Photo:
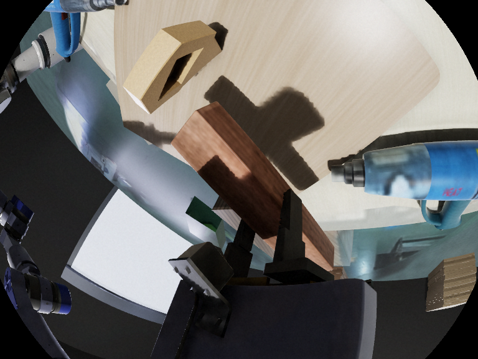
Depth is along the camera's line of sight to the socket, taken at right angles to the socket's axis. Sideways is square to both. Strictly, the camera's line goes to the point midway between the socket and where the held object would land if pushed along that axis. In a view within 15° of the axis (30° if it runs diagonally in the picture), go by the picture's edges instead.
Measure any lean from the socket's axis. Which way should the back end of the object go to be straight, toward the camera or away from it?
Away from the camera, by 8°.
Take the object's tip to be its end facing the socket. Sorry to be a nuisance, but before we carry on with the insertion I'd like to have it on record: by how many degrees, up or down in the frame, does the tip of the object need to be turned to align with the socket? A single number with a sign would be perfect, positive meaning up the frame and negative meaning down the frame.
-7°
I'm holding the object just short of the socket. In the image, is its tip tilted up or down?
Up
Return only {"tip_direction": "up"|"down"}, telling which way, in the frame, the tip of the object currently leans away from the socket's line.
{"tip_direction": "up"}
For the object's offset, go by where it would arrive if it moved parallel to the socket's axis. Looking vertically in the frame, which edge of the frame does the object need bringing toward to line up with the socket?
The top edge
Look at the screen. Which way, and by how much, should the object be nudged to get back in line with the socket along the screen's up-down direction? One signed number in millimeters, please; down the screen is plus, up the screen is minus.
-21 mm
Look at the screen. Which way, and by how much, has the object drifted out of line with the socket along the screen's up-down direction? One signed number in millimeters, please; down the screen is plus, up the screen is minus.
+21 mm
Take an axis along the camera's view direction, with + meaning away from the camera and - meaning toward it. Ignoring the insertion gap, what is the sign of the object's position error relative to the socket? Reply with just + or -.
+
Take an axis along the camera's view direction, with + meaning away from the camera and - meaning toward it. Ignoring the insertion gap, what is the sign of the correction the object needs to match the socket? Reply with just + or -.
-
